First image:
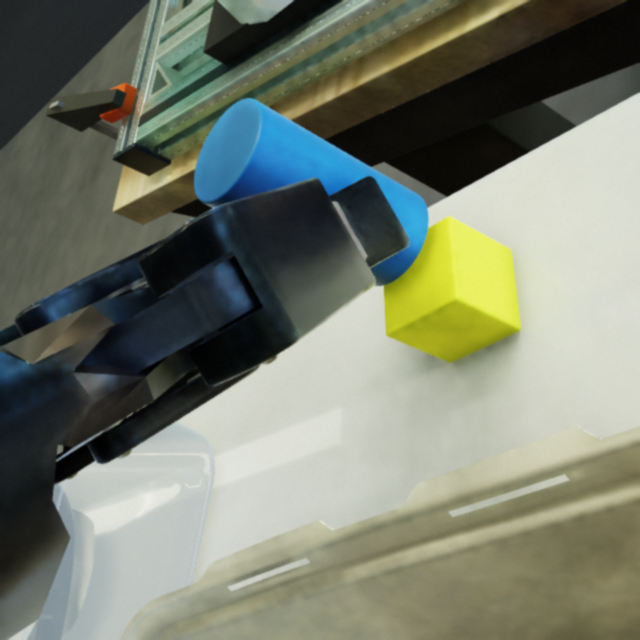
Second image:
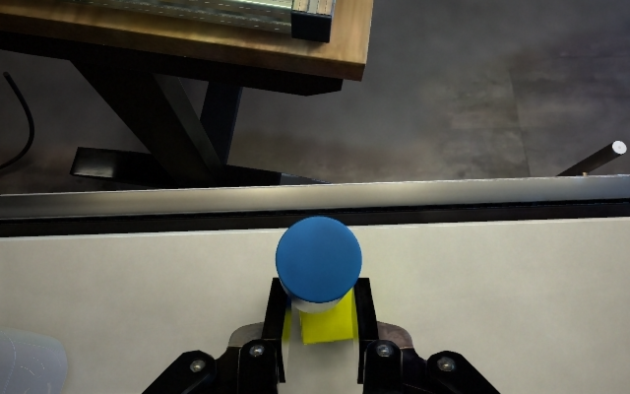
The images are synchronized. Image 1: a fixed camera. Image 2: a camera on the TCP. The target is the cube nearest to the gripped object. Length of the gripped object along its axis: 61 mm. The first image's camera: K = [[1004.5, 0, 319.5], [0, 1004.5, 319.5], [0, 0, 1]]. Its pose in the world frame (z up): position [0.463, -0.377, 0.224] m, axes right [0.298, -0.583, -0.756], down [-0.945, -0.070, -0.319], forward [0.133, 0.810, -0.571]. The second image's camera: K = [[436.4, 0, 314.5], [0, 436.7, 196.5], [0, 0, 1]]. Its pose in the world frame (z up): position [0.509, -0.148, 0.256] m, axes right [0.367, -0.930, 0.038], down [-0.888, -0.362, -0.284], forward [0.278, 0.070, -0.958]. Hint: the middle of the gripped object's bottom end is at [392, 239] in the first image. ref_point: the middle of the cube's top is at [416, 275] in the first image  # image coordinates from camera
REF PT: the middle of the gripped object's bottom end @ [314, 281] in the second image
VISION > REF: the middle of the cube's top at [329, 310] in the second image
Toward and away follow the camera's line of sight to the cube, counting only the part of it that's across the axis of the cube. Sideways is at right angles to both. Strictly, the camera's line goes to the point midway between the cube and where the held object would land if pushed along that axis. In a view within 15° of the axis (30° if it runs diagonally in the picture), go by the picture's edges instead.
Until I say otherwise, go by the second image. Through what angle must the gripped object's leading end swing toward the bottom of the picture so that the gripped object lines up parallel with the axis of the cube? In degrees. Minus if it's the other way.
-1
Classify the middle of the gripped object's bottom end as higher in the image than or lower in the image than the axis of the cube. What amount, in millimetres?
13.4 mm higher
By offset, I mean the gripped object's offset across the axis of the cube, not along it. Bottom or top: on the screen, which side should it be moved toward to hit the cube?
bottom
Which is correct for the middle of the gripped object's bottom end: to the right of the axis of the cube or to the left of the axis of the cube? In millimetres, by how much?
7.2 mm left
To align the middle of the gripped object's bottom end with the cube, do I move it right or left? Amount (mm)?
7.2 mm right
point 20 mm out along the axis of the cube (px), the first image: [365, 250]
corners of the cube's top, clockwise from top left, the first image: [380, 254], [449, 213], [456, 298], [383, 336]
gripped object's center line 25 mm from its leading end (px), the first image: [329, 205]
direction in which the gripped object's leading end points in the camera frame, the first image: [0.76, 0.34, 0.56]
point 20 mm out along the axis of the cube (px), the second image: [332, 308]
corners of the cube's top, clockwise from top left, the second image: [297, 283], [355, 277], [362, 338], [302, 345]
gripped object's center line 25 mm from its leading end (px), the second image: [316, 273]
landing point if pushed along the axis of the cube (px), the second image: [314, 281]
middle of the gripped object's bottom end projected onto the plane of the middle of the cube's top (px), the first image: [399, 243]
